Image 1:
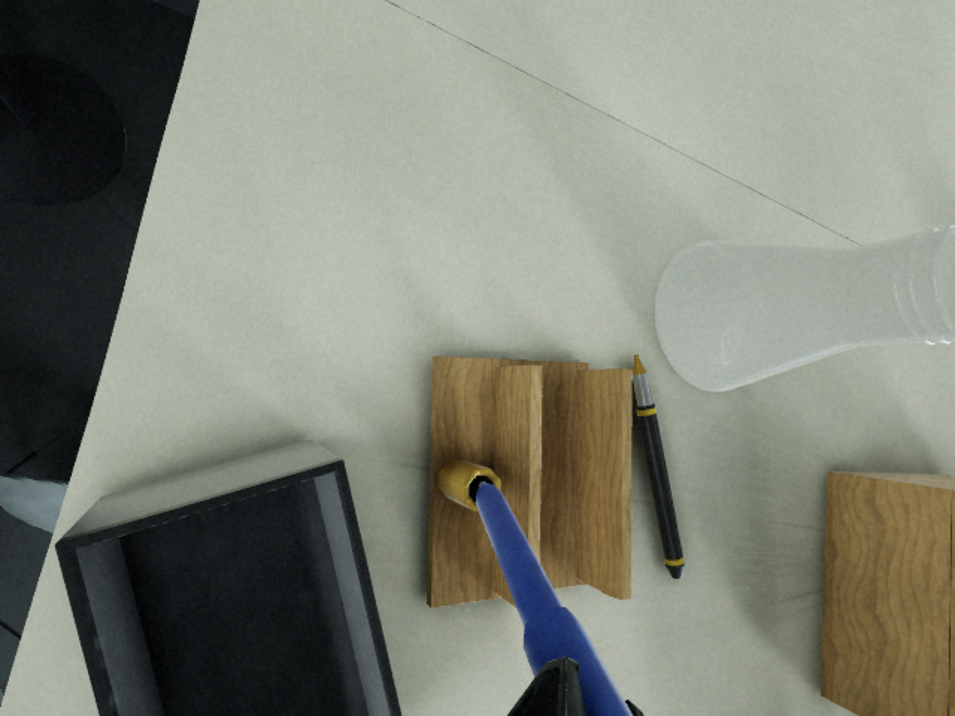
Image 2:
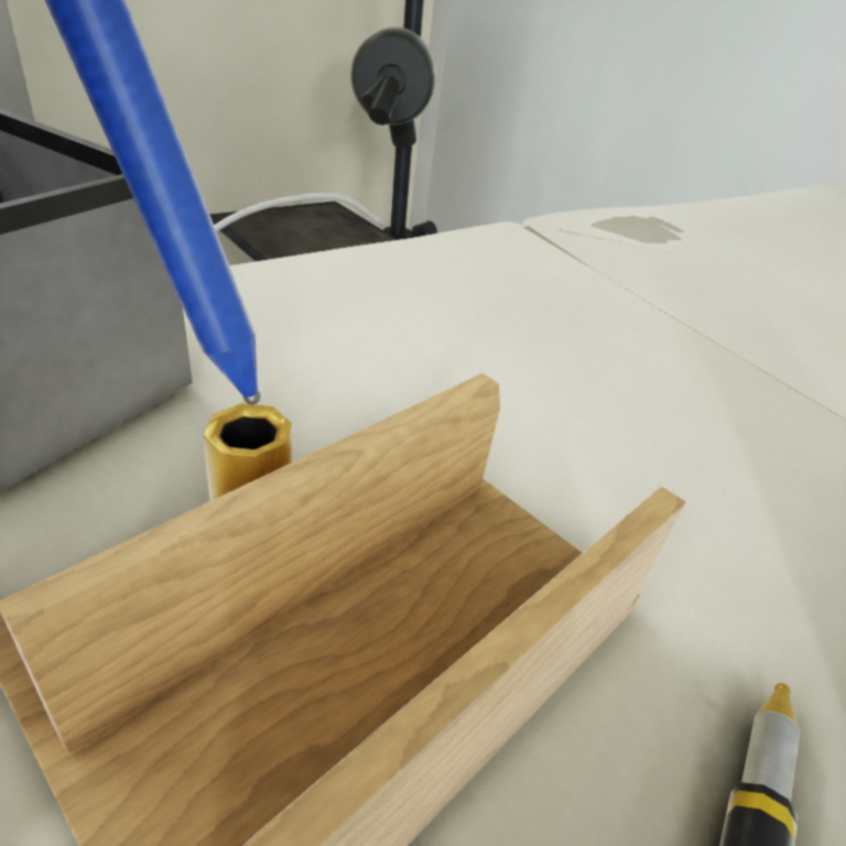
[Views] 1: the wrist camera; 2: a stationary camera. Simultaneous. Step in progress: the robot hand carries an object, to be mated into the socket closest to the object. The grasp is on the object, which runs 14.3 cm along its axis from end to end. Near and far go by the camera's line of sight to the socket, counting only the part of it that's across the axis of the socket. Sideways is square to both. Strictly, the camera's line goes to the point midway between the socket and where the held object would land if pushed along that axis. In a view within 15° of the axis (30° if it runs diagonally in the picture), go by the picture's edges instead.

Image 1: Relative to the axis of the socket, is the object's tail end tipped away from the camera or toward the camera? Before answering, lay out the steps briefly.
Leading end at [482, 484]
50 mm back along its center line: [508, 540]
If it were straight, that would be at [549, 510]
The difference has a component of 23.7 px toward the camera
At about 2.66 px/mm, that's 23.7 / 2.66 = 8.9 mm
Its tail end leans asin(8.9 / 50) = 10° that way, so its leading end points away from the camera
Final answer: Toward
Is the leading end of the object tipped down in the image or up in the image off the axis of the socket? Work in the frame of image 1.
Up
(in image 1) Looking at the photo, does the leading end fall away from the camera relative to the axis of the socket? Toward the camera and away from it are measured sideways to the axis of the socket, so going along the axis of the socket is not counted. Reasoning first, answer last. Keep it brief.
Image 1: leading end at [482, 484], socket at [482, 489]
Image 2: leading end at [254, 403], socket at [248, 428]
Let g be the gap along the axis, d the offset away from image 1's camera, and s the offset downward in image 1
s ≈ -2.0 mm
In image 1 it looks -0.8 mm out along the axis: 0.46 g + 0.89 d + 0.01 s = -0.8
In image 2 it looks 5.1 mm out along the axis: 0.78 g - 0.62 d - 0.09 s = 5.1
Solving: g = 4.0 mm, d = -2.9 mm
Final answer: No
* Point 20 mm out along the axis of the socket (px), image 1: [505, 499]
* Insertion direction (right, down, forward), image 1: [-0.42, 0.04, 0.91]
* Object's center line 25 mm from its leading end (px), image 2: [209, 294]
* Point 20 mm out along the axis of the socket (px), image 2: [243, 346]
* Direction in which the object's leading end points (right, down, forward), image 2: [0.20, 0.81, 0.55]
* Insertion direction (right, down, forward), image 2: [-0.12, 0.78, 0.61]
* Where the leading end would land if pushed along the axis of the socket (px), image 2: [255, 418]
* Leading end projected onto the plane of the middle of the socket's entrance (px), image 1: [478, 482]
